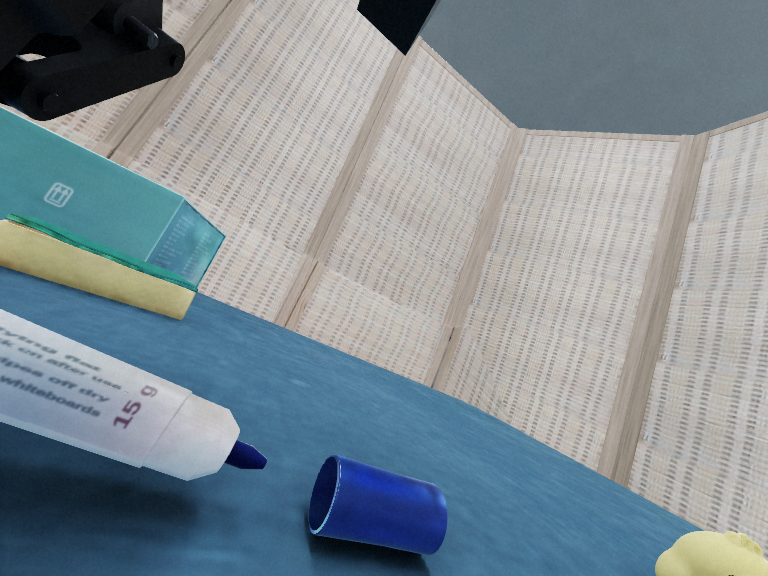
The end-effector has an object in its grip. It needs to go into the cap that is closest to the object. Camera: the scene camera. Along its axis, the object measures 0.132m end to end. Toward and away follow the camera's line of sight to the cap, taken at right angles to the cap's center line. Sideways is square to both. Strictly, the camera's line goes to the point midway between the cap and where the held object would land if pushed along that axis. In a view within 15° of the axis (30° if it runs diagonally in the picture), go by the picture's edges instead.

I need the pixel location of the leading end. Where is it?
x=264, y=464
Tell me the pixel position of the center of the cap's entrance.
x=323, y=491
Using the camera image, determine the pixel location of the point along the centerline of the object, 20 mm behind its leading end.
x=168, y=427
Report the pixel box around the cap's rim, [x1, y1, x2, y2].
[309, 456, 337, 530]
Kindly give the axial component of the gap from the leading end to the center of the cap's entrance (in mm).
15
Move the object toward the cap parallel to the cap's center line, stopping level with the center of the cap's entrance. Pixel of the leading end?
x=327, y=480
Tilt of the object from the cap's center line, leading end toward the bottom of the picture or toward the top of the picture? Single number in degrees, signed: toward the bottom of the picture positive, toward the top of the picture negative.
5.2
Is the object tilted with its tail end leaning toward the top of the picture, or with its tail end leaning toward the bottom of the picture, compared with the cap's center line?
Up
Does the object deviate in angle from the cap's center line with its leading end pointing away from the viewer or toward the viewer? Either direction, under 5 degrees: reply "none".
none
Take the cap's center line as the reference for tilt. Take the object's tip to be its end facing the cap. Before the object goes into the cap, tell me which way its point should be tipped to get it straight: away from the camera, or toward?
Toward
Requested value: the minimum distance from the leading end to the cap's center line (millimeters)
2
